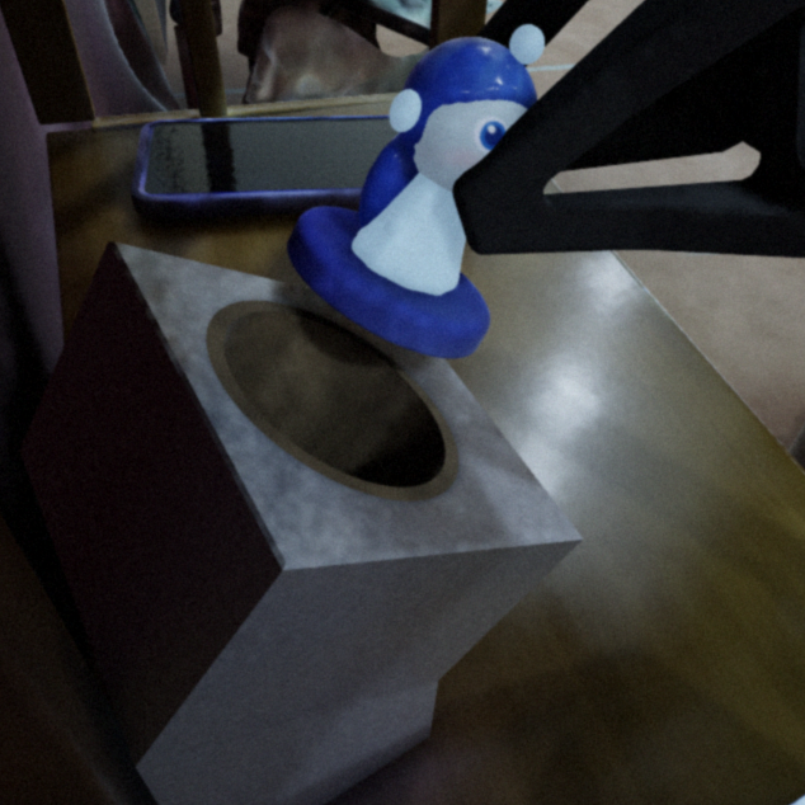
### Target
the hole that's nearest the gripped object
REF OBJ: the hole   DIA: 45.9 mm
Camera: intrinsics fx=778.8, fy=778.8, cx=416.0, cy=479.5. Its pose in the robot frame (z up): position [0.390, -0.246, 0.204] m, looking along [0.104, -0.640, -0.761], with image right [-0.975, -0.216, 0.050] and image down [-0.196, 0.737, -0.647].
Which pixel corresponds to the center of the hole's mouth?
(341, 394)

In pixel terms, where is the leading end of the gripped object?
(385, 293)

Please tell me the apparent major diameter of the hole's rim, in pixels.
255 px

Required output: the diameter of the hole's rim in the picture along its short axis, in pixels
120 px

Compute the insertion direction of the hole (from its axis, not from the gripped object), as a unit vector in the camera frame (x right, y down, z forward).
[-0.55, 0.67, 0.50]

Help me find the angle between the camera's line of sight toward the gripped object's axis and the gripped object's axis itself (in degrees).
70 degrees

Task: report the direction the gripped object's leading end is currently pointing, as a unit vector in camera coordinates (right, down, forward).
[-0.48, 0.72, 0.51]

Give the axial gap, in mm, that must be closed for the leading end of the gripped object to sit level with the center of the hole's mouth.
9.1 mm

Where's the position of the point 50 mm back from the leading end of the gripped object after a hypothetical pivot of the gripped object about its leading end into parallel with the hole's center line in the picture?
(532, 72)

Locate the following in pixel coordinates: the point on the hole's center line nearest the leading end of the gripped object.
(367, 356)

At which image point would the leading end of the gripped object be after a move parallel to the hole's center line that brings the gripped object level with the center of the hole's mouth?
(363, 326)

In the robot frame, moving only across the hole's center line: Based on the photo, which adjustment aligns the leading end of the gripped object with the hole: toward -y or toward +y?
+y

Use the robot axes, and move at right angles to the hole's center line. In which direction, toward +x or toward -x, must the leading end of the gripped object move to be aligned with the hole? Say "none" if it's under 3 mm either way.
-x

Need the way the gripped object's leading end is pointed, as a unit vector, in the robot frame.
[0.38, 0.31, -0.87]

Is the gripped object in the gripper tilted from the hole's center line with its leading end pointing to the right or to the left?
Right

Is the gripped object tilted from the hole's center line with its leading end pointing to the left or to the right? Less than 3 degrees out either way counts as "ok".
Right

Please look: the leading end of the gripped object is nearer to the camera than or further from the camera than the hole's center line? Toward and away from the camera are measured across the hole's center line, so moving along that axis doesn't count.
Further

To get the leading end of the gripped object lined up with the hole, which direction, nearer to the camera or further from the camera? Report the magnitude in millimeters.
Nearer, 31.6 mm

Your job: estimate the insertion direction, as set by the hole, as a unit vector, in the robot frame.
[0.45, 0.30, -0.84]
